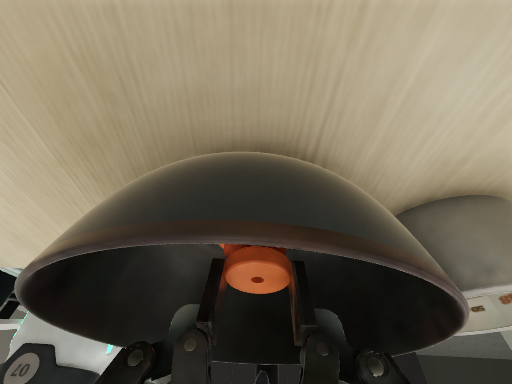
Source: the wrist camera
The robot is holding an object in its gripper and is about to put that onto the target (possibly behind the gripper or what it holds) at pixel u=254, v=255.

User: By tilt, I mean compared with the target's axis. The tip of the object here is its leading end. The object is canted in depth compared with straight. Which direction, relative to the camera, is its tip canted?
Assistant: Away from the camera
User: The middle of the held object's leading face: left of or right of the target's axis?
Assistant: Right
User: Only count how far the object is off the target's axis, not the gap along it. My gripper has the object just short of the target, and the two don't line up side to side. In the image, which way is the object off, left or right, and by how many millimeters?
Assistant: Right, 2 mm
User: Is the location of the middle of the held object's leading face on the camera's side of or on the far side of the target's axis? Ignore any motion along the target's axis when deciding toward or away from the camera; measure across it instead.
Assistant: Far side
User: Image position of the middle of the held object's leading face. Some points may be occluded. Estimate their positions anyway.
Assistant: (258, 263)
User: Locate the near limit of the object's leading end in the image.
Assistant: (259, 245)
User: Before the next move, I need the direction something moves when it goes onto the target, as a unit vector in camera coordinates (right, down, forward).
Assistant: [0.04, -0.72, 0.69]
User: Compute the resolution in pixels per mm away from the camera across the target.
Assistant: 0.8
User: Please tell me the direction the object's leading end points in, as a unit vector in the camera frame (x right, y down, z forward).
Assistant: [0.04, -0.67, 0.74]
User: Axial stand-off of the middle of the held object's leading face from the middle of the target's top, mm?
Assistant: 4 mm
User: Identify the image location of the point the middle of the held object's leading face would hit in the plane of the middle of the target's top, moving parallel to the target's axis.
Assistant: (258, 257)
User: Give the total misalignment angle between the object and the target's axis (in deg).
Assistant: 4°
